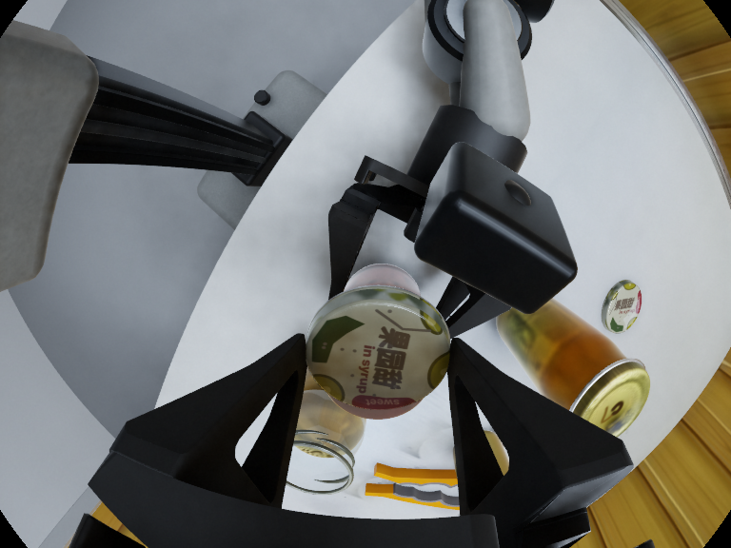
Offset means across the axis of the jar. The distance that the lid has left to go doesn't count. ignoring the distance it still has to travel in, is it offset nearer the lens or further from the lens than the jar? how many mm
nearer the lens, 23 mm
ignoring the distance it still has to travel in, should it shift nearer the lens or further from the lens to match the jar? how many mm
further from the lens, 23 mm
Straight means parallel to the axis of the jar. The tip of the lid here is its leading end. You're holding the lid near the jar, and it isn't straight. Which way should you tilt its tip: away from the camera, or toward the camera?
away
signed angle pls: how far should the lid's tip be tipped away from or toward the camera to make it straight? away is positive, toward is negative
+9°
